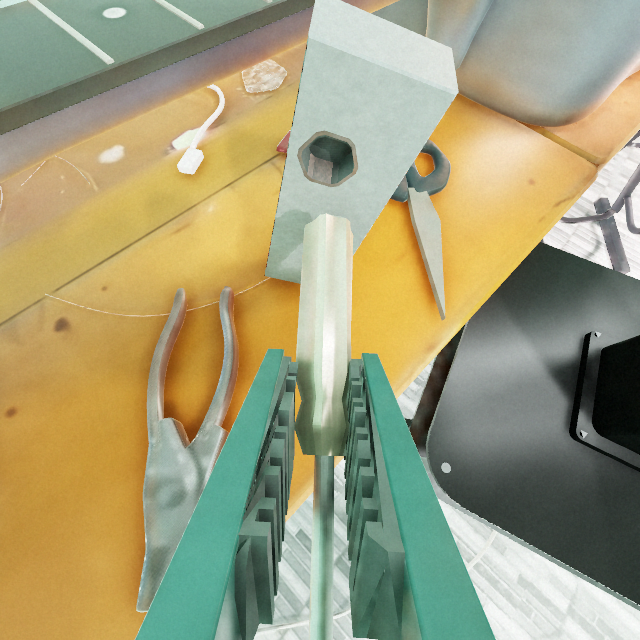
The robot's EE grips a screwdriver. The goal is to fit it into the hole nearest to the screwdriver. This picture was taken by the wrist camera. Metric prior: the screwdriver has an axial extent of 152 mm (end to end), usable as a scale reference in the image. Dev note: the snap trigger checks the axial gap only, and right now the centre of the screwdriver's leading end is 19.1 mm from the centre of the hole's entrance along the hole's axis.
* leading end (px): [329, 224]

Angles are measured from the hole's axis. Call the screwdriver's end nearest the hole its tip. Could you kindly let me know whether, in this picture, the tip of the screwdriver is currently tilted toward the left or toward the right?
The tip is tilted toward the left.

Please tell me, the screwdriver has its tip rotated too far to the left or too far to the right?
Too far to the left.
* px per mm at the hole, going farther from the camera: 2.7

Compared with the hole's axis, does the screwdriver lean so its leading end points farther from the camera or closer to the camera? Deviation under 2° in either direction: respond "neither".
neither
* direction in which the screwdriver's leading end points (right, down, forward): [0.03, -0.91, 0.41]

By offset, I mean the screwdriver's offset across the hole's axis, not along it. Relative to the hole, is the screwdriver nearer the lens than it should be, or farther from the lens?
Farther
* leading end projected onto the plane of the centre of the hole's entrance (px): [333, 182]
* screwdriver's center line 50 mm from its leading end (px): [325, 377]
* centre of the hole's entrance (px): [328, 161]
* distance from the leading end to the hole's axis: 0.008 m
